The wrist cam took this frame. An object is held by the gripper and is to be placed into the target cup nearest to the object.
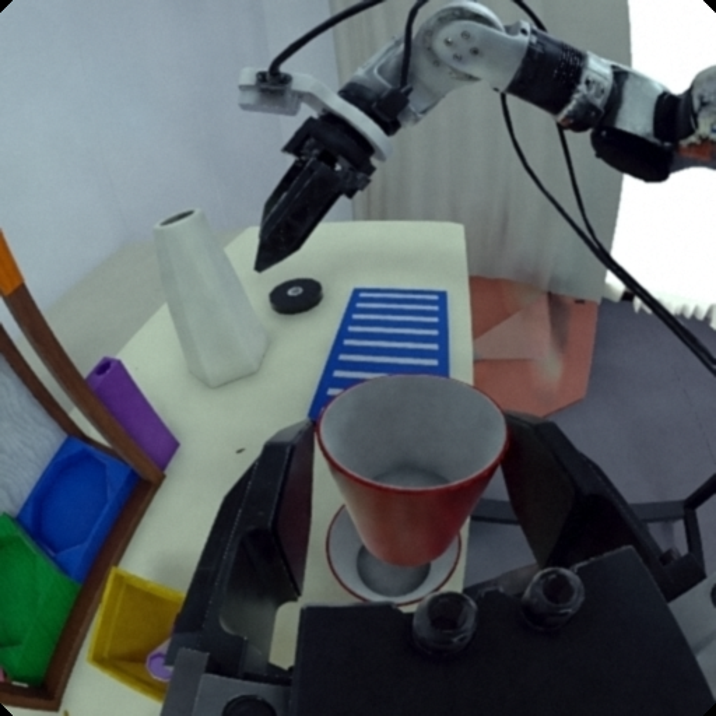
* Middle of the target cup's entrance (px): (393, 541)
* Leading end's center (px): (407, 526)
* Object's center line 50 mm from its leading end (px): (413, 419)
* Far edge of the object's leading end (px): (408, 491)
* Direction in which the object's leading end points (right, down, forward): [0.06, 0.90, 0.44]
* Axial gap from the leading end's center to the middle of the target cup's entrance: 11 mm
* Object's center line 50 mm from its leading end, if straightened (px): (413, 460)
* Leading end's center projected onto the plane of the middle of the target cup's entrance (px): (406, 535)

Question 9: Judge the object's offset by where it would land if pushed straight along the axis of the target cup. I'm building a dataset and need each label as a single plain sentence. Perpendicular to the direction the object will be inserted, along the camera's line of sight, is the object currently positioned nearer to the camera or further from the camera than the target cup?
It is positioned further from the camera.

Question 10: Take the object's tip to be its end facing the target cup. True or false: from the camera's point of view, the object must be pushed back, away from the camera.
False

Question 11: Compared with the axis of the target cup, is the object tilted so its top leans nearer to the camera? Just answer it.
No

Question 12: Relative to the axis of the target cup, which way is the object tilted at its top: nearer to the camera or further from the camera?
Further

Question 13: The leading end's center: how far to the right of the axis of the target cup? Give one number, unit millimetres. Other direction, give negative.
5

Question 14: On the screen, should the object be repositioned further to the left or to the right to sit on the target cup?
It should be repositioned further to the left.

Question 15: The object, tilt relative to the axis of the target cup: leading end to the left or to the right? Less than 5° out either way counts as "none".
none
